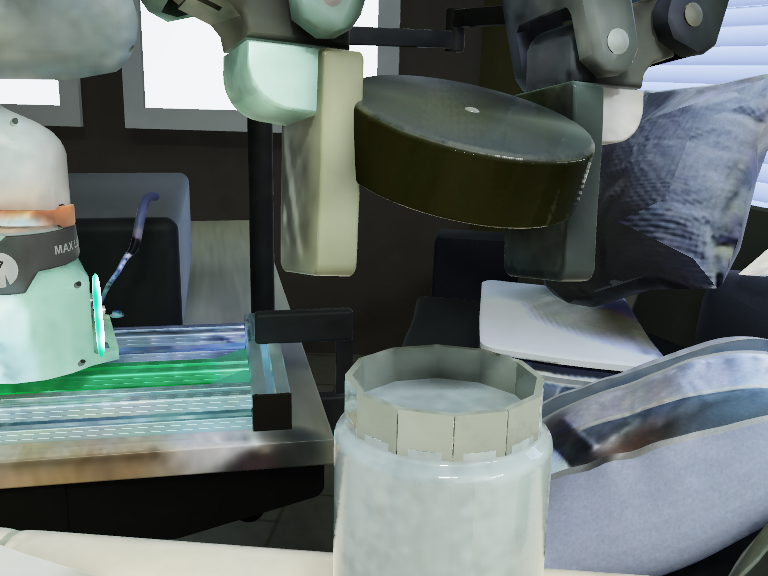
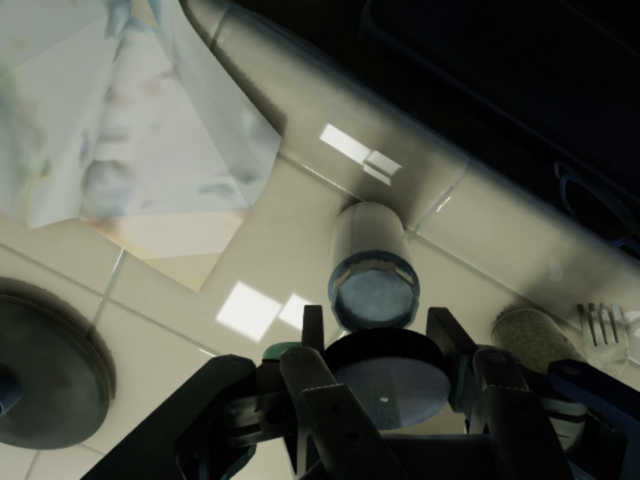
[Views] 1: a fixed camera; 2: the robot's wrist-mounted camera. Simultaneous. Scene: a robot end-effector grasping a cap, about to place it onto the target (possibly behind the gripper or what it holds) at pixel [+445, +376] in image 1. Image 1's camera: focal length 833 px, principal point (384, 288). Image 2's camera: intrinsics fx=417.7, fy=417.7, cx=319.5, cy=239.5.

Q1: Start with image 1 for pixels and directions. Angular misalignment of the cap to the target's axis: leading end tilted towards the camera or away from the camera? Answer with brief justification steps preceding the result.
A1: If it were straight, the cap would be seen about 83° from end-on
It's seen about 72° from end-on
Its back end leans 83 - 72 = 11° towards the camera, so its leading end points away from the camera
Answer: away
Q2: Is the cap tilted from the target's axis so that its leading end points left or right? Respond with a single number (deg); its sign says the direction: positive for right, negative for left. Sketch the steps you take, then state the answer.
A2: Leading end at (455, 177)
10 mm back along its center line: (468, 123)
If it were straight, that would be at (458, 120)
The difference has a component of 10.7 px right
At about 5.7 px/mm, that's 10.7 / 5.7 = 1.9 mm
Its back end leans asin(1.9 / 10) = 11° that way, so its leading end points left
Answer: -11
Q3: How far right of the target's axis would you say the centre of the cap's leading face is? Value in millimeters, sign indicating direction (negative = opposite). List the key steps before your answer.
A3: Leading end at (455, 177), target at (445, 376)
Gap along the axis ≈ 38.5 mm
Pushed straight on, it lands at (447, 377)
Its miss has a component of 1.8 px right
Scale that way ≈ 5.21 px/mm
Offset = 1.8 / 5.21 = 0.3 mm
Answer: 0.3
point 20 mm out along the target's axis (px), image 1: (449, 275)
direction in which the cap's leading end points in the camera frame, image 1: [-0.19, 0.87, 0.45]
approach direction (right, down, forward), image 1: [-0.02, 0.97, 0.25]
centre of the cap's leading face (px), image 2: (380, 366)
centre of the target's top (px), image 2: (374, 306)
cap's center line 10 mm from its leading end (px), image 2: (383, 392)
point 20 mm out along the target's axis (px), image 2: (377, 333)
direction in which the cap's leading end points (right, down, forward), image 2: [0.00, -0.63, 0.78]
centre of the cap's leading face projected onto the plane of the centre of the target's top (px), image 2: (374, 307)
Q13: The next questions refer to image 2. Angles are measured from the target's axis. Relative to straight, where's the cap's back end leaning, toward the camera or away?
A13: It's leaning away from the camera.
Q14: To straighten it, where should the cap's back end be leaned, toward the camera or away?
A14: It should be leaned toward the camera.
